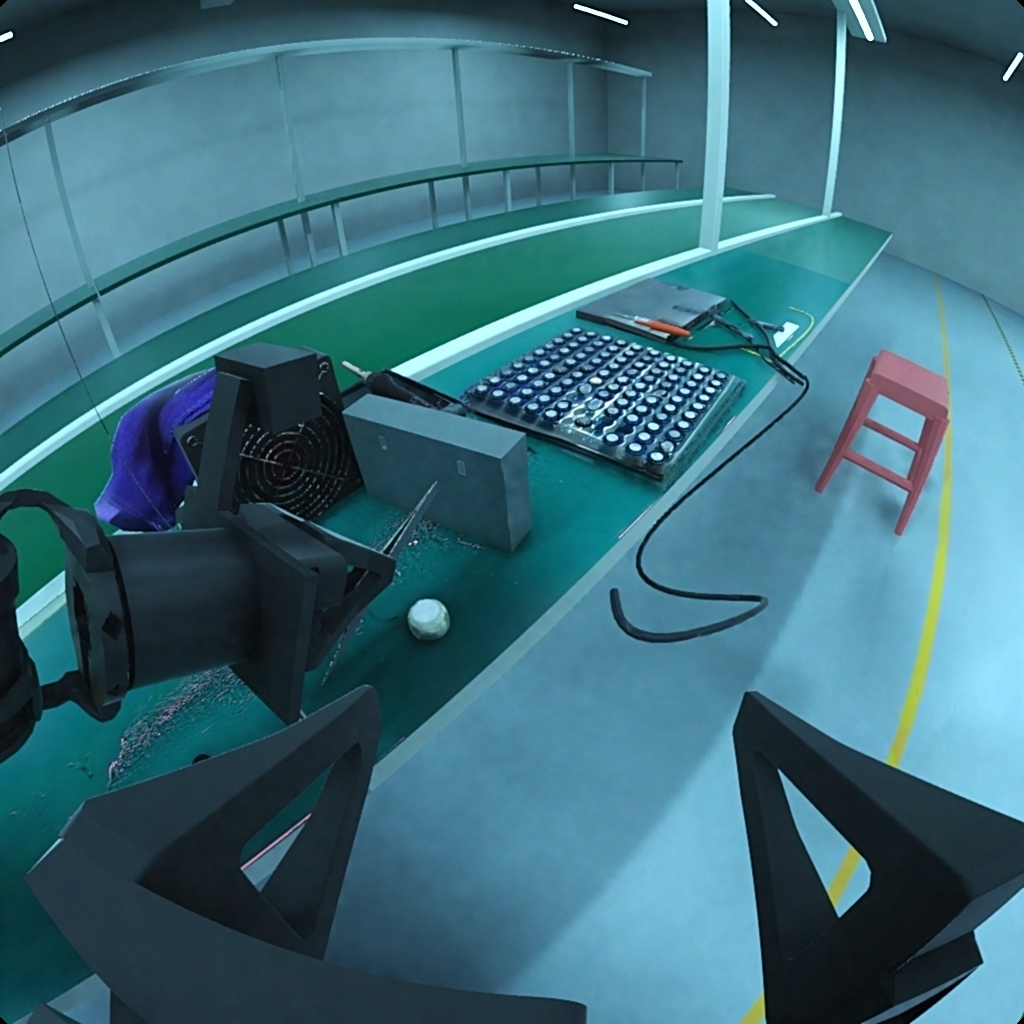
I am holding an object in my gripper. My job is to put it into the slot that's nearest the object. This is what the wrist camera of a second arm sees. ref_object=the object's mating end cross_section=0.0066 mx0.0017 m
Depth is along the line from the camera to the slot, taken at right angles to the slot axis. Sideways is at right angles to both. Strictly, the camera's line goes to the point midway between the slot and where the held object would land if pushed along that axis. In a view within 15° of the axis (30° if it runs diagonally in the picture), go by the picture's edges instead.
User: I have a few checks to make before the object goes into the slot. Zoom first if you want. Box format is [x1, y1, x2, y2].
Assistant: [390, 430, 490, 530]
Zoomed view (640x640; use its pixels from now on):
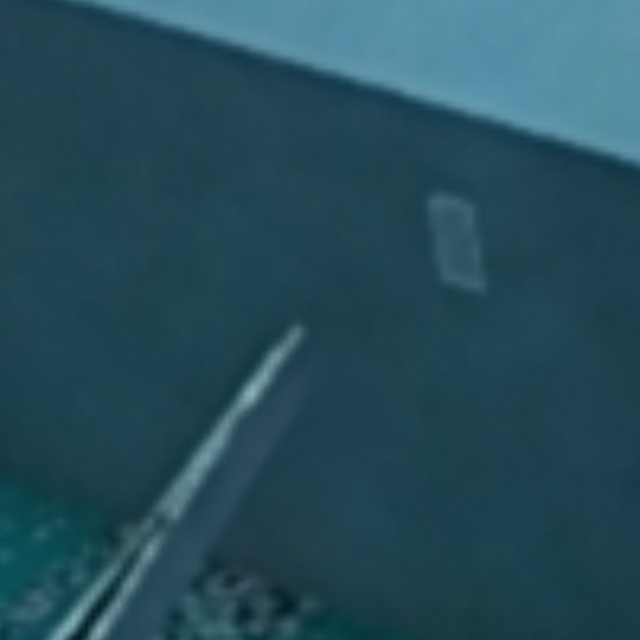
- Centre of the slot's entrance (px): (455, 241)
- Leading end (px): (309, 343)
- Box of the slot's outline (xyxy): [432, 201, 479, 283]
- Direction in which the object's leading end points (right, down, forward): [0.47, -0.79, 0.39]
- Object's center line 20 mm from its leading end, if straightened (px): (177, 472)
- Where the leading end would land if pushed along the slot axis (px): (426, 229)
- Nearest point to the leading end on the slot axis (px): (338, 356)

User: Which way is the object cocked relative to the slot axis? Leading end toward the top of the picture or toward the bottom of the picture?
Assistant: Up

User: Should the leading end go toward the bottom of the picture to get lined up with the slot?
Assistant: Yes

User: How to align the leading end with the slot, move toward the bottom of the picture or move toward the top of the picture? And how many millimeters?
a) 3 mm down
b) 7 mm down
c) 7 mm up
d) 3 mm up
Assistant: a

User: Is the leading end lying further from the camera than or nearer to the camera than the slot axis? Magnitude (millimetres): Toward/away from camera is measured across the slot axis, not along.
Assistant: Further, 2 mm

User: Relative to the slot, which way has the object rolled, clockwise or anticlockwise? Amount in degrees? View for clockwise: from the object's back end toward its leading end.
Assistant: Unclear from this view: probably between 6° clockwise and 31° anticlockwise. A closer look or another angle would help.

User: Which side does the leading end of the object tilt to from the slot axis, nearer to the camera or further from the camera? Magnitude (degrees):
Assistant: Nearer, 13°
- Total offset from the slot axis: 3 mm
